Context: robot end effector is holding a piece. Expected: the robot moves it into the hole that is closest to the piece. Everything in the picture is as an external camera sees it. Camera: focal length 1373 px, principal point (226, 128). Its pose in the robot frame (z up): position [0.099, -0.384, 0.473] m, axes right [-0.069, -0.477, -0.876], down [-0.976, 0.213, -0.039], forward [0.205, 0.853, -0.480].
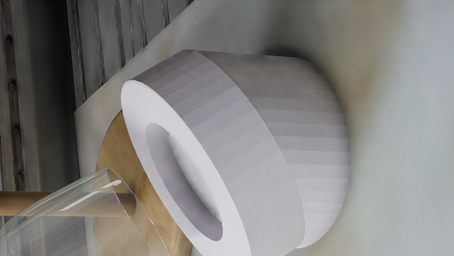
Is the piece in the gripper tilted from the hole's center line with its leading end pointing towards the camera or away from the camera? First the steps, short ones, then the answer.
If it were straight, the piece would be seen about 77° from end-on
It's seen about 82° from end-on
Its tail end leans 82 - 77 = 5° away from the camera, so its leading end points towards the camera
Answer: Towards
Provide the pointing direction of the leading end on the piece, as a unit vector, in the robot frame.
[0.50, -0.30, -0.81]
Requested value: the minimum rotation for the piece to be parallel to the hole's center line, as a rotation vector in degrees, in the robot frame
[4, 2, 2]
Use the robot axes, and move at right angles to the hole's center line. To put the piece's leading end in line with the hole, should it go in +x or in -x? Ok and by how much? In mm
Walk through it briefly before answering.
Move down in the image ≈ -4.7 mm, along [-0.87, -0.08, -0.48]
Move away from the camera ≈ -12.4 mm, along [0.04, 0.97, -0.24]
x: -4.7 × -0.87 + -12.4 × 0.04 = 3.6 mm
Answer: +x, 3.6 mm
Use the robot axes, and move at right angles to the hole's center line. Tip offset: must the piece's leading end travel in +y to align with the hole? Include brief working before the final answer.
Move down in the image ≈ -4.7 mm, along [-0.87, -0.08, -0.48]
Move away from the camera ≈ -12.4 mm, along [0.04, 0.97, -0.24]
y: -4.7 × -0.08 + -12.4 × 0.97 = -11.7 mm
Answer: No
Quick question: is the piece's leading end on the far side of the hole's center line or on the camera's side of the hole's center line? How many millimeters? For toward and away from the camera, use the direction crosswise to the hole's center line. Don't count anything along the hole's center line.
Far side, 12.4 mm
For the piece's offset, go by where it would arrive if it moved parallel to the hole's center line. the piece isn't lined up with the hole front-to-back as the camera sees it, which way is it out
back, away from the camera
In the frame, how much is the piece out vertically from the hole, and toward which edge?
4.7 mm, toward the bottom edge
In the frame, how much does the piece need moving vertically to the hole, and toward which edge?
4.7 mm, toward the top edge
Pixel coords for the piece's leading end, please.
(139, 218)
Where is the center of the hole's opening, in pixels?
(183, 182)
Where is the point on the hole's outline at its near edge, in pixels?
(199, 172)
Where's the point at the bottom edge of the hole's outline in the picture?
(218, 240)
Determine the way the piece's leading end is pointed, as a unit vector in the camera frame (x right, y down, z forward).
[0.82, -0.52, 0.23]
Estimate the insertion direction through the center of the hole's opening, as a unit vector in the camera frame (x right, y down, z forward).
[0.81, -0.49, 0.32]
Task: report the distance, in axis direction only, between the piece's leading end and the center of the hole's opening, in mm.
31.5 mm
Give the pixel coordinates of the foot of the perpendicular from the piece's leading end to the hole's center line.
(139, 208)
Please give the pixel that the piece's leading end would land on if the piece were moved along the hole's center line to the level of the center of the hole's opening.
(182, 191)
